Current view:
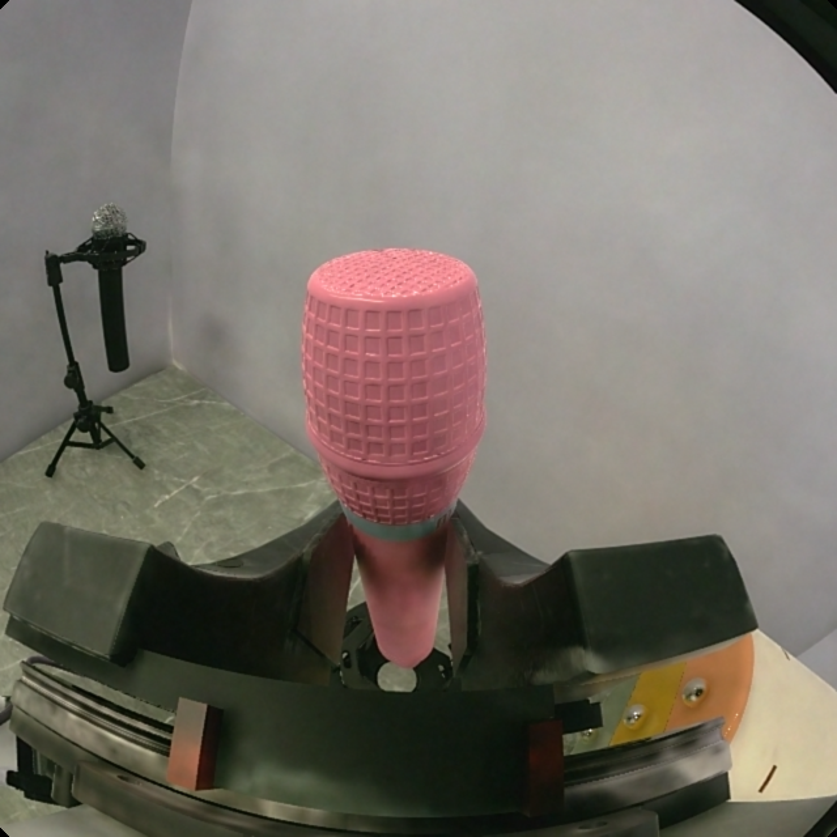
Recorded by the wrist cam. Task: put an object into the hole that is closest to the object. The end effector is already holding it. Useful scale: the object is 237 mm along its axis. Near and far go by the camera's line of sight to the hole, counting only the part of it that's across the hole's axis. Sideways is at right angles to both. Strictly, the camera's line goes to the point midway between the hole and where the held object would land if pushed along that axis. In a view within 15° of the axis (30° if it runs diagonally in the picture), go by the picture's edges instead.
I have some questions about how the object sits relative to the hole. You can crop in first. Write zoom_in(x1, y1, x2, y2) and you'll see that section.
zoom_in(310, 600, 450, 740)
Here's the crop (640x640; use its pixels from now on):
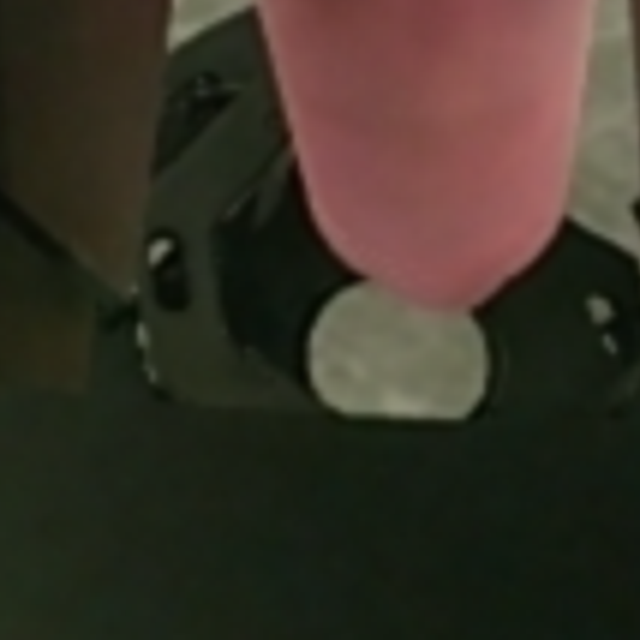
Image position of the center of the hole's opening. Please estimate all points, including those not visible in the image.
(400, 353)
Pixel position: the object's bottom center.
(442, 262)
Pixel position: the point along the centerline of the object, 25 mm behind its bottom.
(439, 207)
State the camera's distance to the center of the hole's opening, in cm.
29.7 cm
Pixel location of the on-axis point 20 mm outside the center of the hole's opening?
(424, 320)
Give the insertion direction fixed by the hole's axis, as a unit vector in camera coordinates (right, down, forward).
[-0.22, 0.77, 0.61]
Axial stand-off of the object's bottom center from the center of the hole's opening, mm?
Can't tell exactly from this far: about 16 to 46 mm. A closer look would help.
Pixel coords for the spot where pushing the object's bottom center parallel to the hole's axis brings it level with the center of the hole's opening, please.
(408, 311)
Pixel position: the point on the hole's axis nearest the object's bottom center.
(434, 308)
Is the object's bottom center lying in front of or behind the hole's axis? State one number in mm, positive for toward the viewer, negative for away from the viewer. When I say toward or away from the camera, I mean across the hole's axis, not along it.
-6.6
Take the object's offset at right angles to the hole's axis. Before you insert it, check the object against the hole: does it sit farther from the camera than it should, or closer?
Farther
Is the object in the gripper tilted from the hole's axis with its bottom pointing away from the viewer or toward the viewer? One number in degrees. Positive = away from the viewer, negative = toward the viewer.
7
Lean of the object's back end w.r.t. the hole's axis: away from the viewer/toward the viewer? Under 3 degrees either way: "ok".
toward
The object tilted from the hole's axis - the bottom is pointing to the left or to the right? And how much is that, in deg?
10 degrees right
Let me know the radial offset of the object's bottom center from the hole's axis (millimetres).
7.2
